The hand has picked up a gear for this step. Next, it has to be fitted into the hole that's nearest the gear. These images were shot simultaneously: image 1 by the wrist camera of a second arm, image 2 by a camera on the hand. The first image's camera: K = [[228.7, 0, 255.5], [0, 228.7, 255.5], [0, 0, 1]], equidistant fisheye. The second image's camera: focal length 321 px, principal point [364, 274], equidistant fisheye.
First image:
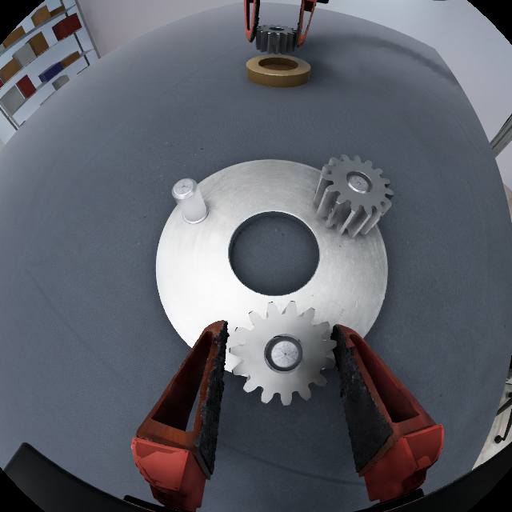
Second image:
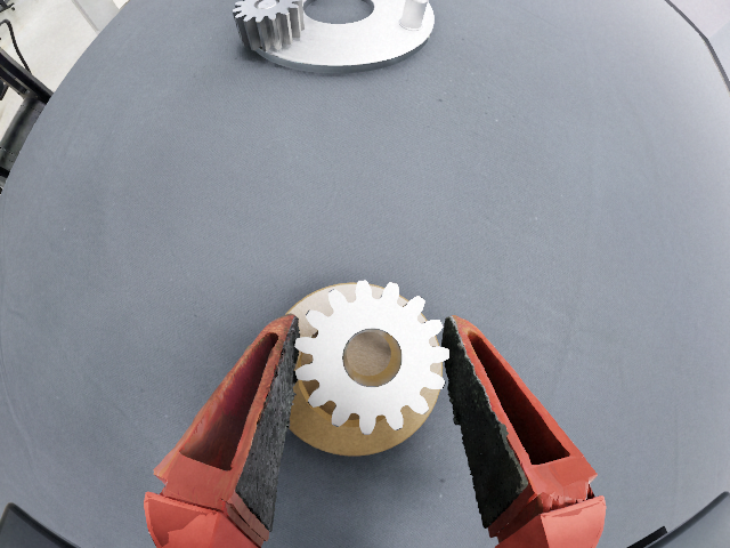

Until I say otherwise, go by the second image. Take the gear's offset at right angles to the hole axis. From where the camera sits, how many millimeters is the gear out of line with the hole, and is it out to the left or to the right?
4 mm, to the right
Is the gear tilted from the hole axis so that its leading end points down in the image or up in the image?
Down
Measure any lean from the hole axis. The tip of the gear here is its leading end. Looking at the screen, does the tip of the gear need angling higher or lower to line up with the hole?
Higher
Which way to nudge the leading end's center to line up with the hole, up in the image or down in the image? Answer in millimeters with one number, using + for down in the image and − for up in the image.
11
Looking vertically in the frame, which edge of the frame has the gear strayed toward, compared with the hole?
The top edge
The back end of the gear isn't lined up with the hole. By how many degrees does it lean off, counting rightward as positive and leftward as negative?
-3°
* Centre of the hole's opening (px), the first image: [278, 63]
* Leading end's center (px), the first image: [275, 48]
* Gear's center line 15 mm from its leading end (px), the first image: [276, 36]
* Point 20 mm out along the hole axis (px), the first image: [278, 49]
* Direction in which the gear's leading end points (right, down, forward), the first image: [-0.01, 0.30, 0.95]
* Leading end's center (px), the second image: [368, 353]
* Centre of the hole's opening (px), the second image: [354, 373]
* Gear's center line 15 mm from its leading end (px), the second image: [370, 355]
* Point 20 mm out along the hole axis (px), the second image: [357, 382]
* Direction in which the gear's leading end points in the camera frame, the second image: [-0.03, 0.20, 0.98]
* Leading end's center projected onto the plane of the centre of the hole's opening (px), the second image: [363, 348]
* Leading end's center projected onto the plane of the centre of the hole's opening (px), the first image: [274, 66]
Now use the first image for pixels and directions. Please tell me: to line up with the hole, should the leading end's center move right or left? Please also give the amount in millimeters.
4 mm right
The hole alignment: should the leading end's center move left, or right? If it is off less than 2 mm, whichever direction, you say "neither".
Right
